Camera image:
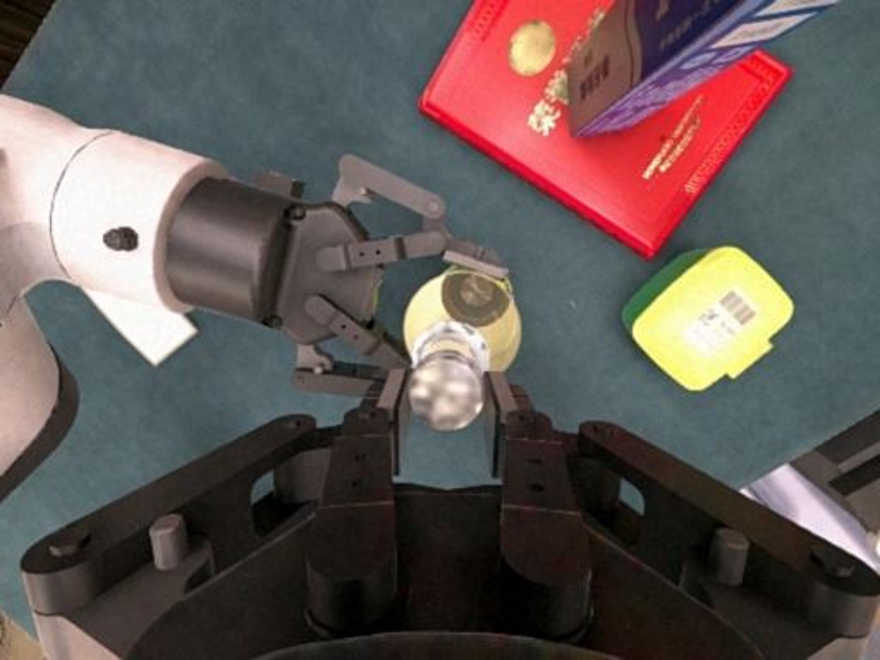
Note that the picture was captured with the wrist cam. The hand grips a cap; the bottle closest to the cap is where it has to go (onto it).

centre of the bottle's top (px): (447, 368)
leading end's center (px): (446, 385)
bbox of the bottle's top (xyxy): [415, 337, 479, 398]
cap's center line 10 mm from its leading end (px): (446, 392)
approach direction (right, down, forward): [0.13, -0.23, 0.96]
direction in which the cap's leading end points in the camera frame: [0.02, -0.11, 0.99]
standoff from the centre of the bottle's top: 0.003 m
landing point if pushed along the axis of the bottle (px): (447, 382)
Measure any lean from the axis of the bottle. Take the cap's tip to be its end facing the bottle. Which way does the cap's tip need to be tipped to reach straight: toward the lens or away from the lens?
Toward the lens, by 8.8°.
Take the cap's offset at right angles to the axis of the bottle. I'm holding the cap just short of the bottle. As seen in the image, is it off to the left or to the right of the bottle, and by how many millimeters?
To the right, 2 mm
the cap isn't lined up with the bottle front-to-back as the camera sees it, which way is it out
back, away from the camera
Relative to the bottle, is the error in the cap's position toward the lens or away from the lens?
Away from the lens
